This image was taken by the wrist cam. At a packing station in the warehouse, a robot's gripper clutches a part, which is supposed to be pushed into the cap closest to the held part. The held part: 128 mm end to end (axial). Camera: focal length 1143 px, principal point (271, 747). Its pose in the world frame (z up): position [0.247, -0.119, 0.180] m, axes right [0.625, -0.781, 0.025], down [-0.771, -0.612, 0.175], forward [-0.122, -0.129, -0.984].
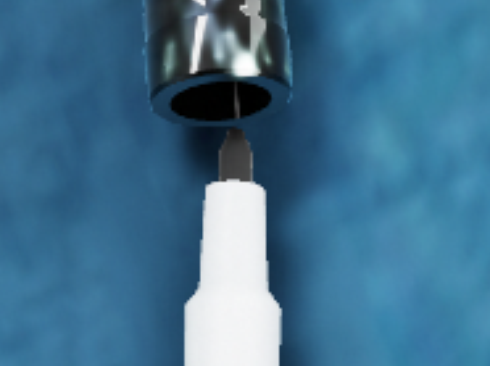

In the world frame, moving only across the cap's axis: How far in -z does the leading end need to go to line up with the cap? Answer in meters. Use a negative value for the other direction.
-0.0018
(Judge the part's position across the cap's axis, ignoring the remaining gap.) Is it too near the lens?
No
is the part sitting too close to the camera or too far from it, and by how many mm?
too far from the camera, 1.8 mm
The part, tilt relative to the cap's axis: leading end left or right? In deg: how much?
6° right
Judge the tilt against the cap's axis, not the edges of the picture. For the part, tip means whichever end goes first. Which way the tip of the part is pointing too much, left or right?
It points too much to the right.
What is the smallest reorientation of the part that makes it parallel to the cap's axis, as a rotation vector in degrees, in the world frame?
[0, 0, 6]
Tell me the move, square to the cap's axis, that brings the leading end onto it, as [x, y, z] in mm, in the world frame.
[-1.1, 1.1, 1.8]
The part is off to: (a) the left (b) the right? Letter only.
b
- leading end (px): (236, 129)
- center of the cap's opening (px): (220, 101)
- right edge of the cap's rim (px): (272, 97)
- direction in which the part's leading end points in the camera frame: [0.02, -0.98, -0.17]
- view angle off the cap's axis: 71°
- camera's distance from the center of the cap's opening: 14.9 cm
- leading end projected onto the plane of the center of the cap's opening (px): (234, 106)
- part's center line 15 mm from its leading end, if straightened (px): (246, 266)
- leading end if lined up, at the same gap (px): (222, 124)
